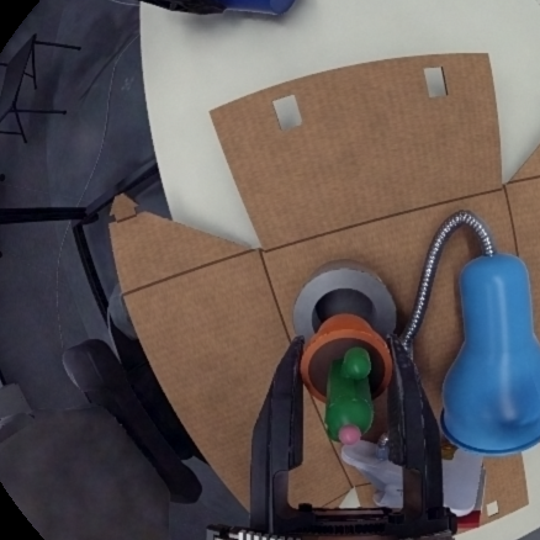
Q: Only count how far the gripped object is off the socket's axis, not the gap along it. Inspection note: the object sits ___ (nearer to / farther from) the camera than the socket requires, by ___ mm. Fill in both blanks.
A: Farther from, 1.6 mm
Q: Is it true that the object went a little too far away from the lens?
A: Yes
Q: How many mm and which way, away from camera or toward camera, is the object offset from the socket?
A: 1.6 mm away from the camera.
